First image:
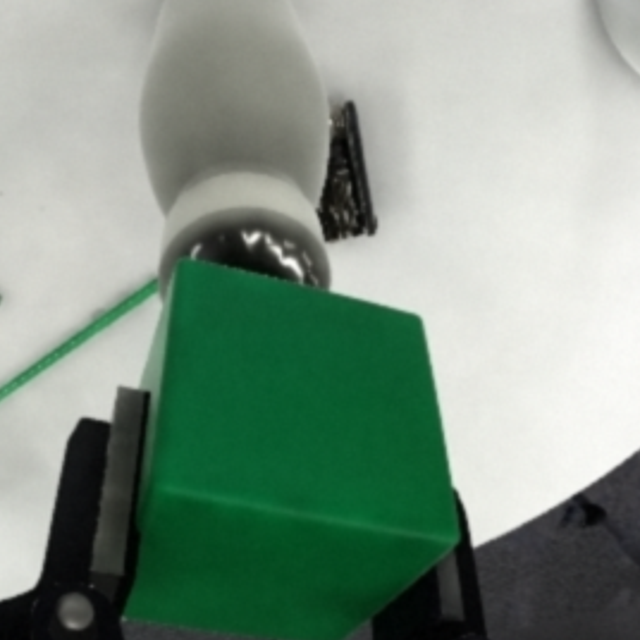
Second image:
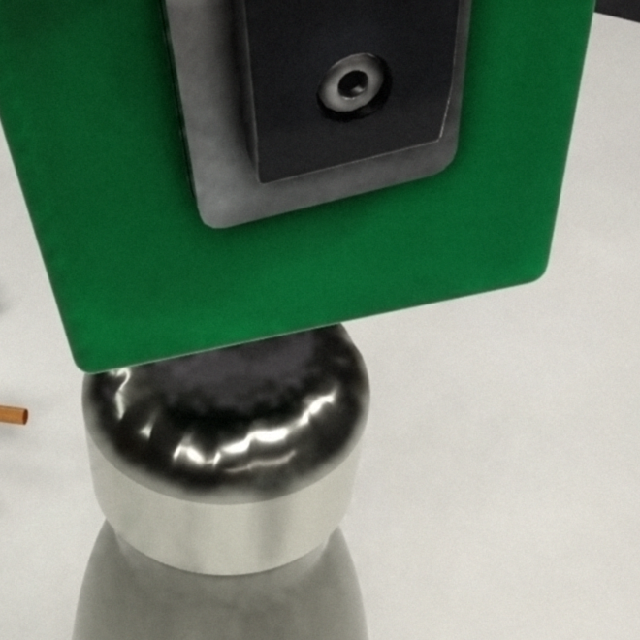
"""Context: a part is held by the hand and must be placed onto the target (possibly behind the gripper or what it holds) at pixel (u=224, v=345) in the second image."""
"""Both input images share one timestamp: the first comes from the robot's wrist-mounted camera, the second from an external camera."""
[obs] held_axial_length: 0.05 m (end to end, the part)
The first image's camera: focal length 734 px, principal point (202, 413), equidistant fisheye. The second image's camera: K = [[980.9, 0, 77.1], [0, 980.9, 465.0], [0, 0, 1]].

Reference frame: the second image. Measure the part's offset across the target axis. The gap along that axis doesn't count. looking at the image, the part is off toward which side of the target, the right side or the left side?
the right side

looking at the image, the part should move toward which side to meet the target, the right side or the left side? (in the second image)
the left side

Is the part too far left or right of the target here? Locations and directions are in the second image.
right

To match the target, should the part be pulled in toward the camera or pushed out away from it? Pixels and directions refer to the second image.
Pushed out

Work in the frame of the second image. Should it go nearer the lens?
No

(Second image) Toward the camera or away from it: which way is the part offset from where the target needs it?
Toward

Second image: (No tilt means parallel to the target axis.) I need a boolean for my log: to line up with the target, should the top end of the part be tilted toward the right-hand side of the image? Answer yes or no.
yes

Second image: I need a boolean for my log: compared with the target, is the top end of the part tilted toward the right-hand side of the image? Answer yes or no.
no
